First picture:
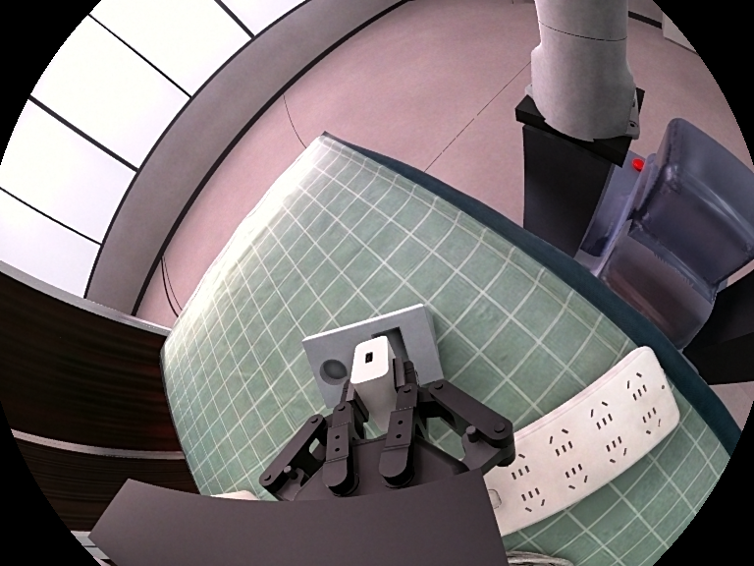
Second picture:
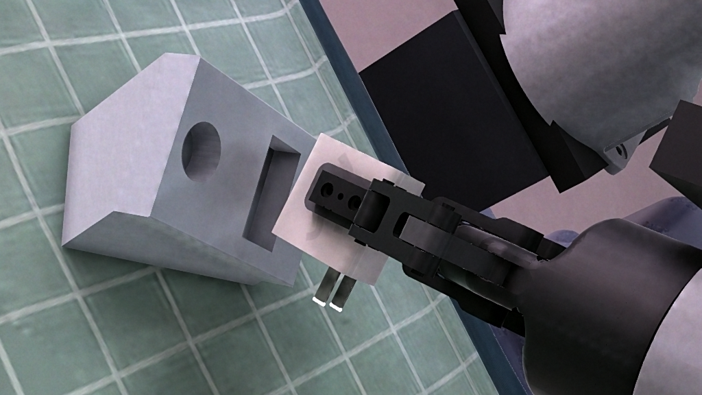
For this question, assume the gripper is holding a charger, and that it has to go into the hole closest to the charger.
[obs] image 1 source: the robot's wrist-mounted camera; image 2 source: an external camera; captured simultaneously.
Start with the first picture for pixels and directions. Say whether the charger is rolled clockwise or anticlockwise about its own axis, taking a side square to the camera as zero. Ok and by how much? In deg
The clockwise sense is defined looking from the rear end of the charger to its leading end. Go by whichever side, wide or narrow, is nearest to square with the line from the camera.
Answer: anticlockwise, 20°
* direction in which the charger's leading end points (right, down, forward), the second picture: [-0.70, -0.37, 0.61]
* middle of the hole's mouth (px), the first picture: (393, 356)
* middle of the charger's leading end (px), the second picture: (308, 187)
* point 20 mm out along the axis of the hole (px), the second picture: (307, 199)
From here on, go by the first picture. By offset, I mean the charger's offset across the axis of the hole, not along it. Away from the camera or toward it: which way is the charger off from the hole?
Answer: toward
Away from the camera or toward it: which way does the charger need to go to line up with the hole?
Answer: away
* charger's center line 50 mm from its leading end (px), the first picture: (383, 406)
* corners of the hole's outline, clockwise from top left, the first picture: (370, 334), (399, 326), (414, 376), (387, 384)
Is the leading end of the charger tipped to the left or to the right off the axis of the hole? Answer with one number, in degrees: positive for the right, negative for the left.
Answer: -1
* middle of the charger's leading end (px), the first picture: (382, 363)
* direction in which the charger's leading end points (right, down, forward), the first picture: [0.01, -0.31, 0.95]
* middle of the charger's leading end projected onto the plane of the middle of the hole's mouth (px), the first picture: (383, 355)
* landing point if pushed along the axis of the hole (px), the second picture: (265, 181)
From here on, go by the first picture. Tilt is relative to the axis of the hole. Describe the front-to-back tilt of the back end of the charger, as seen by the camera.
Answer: Leaning away from the camera
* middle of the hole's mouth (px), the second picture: (272, 194)
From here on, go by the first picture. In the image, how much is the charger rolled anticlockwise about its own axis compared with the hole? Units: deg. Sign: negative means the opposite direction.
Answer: +4
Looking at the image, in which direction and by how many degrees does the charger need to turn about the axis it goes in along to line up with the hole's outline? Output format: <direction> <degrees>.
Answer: clockwise 4
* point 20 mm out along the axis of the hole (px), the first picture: (393, 363)
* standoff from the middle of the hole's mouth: 24.1 mm
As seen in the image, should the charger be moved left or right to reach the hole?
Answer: Right
